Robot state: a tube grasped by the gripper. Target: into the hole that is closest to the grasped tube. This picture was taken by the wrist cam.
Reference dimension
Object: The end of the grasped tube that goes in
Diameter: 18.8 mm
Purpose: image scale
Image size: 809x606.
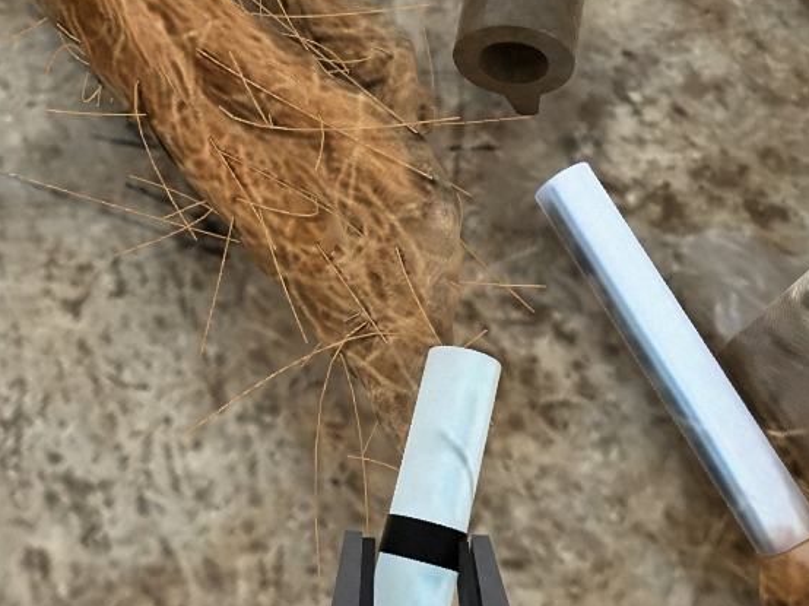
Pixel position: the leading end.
x=465, y=358

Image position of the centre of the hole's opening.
x=513, y=63

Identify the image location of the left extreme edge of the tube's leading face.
x=429, y=350

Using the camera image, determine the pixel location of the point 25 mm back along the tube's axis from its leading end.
x=443, y=454

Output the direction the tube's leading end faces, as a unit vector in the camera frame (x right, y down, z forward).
[0.24, -0.91, 0.34]

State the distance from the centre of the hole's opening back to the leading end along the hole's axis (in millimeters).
91

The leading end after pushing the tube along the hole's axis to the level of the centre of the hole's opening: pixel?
x=514, y=55

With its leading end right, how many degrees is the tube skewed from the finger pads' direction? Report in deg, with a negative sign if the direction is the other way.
13

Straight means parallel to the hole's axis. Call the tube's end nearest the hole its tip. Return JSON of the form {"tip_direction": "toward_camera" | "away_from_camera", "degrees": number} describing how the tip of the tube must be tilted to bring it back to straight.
{"tip_direction": "toward_camera", "degrees": 3}

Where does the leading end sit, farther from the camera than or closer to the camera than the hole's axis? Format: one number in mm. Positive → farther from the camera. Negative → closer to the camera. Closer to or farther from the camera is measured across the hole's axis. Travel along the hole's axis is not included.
-4
